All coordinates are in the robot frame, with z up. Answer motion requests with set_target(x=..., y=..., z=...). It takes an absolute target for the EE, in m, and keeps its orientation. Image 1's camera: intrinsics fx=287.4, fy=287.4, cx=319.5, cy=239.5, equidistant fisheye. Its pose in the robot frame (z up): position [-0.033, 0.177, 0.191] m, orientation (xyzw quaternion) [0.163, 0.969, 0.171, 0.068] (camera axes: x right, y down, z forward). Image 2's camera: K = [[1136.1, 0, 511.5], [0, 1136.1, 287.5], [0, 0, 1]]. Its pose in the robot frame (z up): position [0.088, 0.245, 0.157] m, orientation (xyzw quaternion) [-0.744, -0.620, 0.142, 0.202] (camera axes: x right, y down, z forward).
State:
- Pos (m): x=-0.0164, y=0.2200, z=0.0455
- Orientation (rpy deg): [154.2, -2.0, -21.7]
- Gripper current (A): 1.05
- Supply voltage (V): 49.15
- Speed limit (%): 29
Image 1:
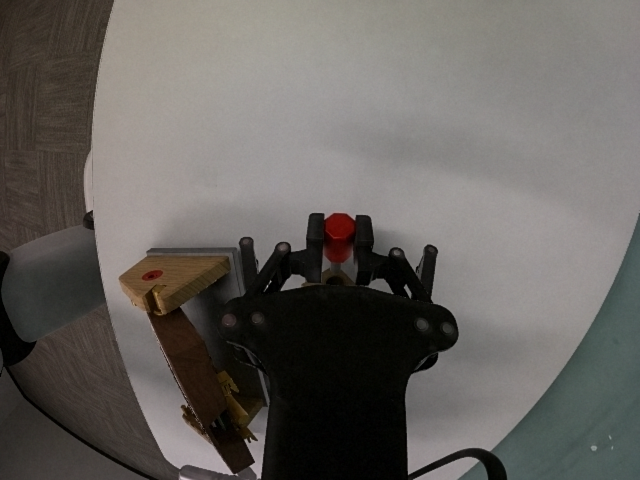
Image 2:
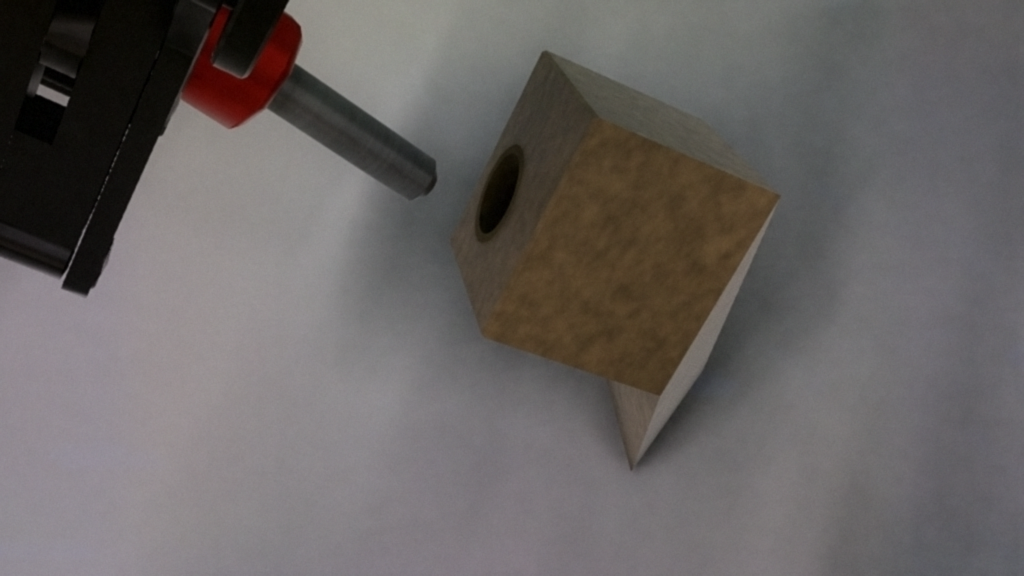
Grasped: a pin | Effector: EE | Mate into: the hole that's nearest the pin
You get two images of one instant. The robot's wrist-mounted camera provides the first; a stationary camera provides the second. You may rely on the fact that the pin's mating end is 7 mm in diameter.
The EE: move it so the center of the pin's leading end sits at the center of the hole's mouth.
set_target(x=-0.0130, y=0.2295, z=0.0460)
